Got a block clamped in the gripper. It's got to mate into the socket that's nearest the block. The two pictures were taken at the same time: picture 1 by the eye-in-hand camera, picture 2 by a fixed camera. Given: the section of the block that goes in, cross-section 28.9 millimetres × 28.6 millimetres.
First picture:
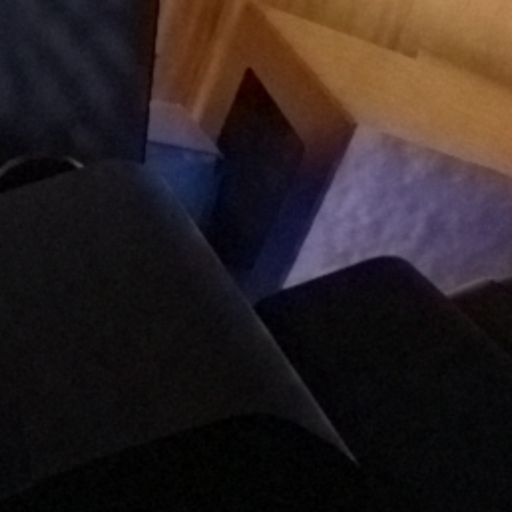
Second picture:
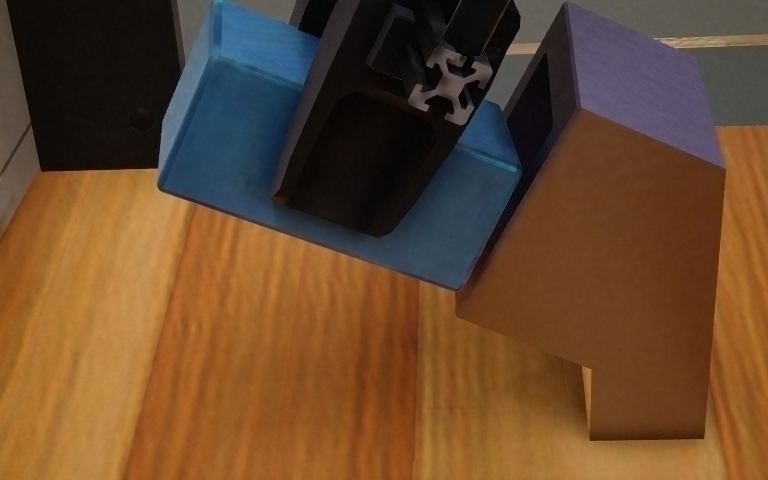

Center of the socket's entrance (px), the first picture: (230, 205)
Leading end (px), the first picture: (180, 224)
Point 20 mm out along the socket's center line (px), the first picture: (88, 164)
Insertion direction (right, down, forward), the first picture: [0.94, 0.27, 0.22]
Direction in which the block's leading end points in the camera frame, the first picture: [0.96, 0.19, 0.20]
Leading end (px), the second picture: (483, 198)
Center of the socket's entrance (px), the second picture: (513, 149)
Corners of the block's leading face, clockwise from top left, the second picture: (504, 105), (528, 169), (460, 296), (442, 224)
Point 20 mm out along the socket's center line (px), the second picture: (420, 111)
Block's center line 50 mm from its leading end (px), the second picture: (241, 110)
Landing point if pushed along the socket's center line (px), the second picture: (495, 203)
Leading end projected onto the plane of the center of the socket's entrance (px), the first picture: (198, 228)
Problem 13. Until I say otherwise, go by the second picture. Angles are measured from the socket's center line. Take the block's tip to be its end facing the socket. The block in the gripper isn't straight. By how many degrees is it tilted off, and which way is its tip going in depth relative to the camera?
5°, tip away from the camera
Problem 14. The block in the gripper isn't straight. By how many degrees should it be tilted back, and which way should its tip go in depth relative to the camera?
5°, tip toward the camera
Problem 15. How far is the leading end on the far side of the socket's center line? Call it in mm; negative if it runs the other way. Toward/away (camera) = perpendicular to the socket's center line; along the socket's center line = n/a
-3.3
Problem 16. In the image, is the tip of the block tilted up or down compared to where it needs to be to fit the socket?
up
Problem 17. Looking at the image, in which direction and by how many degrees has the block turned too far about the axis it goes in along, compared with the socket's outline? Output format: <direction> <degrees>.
counterclockwise 7
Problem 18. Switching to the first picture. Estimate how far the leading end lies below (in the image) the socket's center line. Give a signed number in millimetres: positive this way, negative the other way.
4.4
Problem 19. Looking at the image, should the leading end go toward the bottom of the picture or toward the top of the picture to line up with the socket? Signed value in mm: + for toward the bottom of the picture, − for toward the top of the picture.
-4.4
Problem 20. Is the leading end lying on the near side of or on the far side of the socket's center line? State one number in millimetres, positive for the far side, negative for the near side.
10.7
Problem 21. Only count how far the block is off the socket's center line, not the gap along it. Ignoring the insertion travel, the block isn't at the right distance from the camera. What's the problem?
It's too far from the camera.
